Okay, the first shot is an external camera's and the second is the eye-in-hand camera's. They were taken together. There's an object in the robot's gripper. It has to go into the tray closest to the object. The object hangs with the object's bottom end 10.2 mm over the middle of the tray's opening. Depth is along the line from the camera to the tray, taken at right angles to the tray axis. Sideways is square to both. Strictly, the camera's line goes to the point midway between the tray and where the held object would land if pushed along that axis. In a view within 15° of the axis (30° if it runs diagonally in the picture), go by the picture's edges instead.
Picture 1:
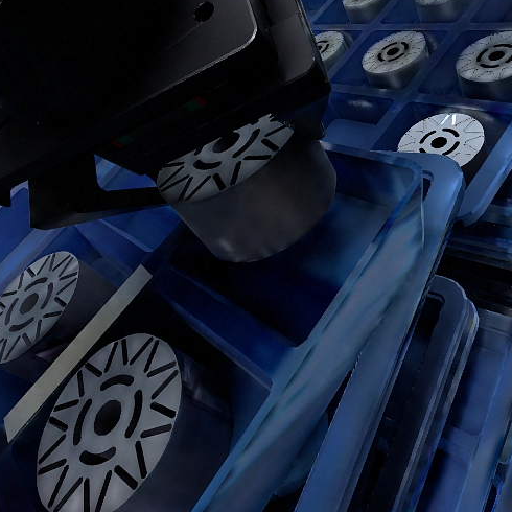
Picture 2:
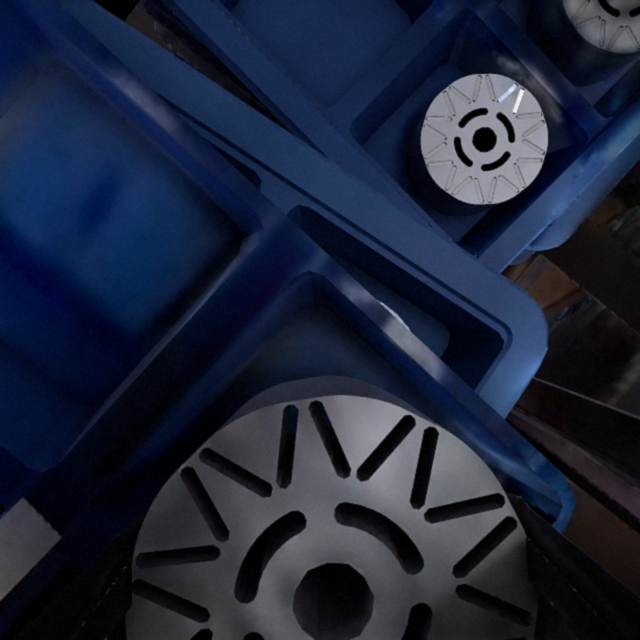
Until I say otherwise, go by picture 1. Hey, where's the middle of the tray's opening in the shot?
(279, 220)
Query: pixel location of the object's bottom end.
(268, 203)
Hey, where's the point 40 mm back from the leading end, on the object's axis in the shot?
(226, 143)
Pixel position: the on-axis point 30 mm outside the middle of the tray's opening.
(250, 183)
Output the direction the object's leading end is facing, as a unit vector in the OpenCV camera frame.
[0.44, 0.67, 0.60]
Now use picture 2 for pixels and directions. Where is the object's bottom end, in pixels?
(326, 511)
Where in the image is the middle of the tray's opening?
(328, 508)
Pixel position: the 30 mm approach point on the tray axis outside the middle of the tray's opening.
(333, 573)
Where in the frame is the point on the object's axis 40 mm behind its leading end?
(333, 601)
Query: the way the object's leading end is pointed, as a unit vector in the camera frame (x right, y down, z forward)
[-0.02, 0.04, 1.00]
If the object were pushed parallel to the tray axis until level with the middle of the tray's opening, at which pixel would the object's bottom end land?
(325, 494)
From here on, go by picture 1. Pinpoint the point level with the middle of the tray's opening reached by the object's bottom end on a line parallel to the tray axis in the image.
(277, 215)
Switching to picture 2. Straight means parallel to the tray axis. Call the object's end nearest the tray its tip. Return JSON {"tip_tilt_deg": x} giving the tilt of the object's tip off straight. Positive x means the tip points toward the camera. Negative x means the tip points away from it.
{"tip_tilt_deg": -6.0}
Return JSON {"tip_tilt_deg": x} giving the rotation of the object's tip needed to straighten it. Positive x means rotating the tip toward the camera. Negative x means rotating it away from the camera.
{"tip_tilt_deg": 6.0}
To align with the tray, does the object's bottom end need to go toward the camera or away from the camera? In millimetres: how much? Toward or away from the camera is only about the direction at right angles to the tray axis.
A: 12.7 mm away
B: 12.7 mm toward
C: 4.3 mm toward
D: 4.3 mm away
D
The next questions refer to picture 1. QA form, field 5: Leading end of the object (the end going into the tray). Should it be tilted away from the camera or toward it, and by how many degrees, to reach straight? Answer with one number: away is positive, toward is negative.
5.5°
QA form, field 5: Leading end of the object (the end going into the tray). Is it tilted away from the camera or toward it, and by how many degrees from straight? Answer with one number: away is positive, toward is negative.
-5.5°
